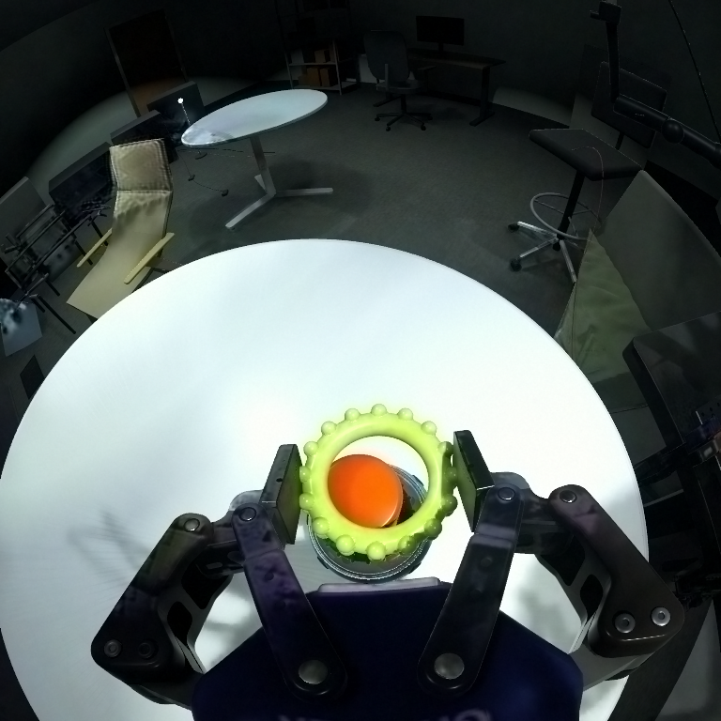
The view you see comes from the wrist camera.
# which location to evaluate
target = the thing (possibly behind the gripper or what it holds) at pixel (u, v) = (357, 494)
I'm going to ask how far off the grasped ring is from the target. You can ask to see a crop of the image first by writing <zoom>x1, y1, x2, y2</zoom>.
<zoom>220, 340, 460, 580</zoom>
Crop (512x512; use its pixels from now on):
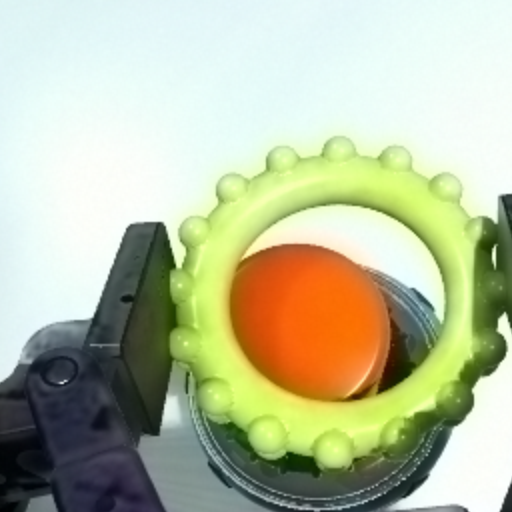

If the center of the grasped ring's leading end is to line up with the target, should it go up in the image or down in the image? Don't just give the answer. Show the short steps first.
Lower end at [338, 310], target at [293, 329]
Gap along the axis ≈ 5.6 mm
Pushed straight on, it lands at [339, 315]
Its miss has a component of 13.6 px up in the image
Scale that way ≈ 4.62 px/mm
Offset = 13.6 / 4.62 = 2.9 mm
So: Down

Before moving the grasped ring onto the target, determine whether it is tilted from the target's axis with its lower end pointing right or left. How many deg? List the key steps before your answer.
Lower end at [338, 310]
10 mm back along its center line: [336, 294]
If it were straight, that would be at [336, 299]
The difference has a component of 0.1 px right
At about 5.28 px/mm, that's 0.1 / 5.28 = 0.0 mm
Its upper end leans asin(0.0 / 10) = 0° that way
So: 0°

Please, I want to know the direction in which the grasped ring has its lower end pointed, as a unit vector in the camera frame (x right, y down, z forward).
[0.08, 0.60, 0.80]
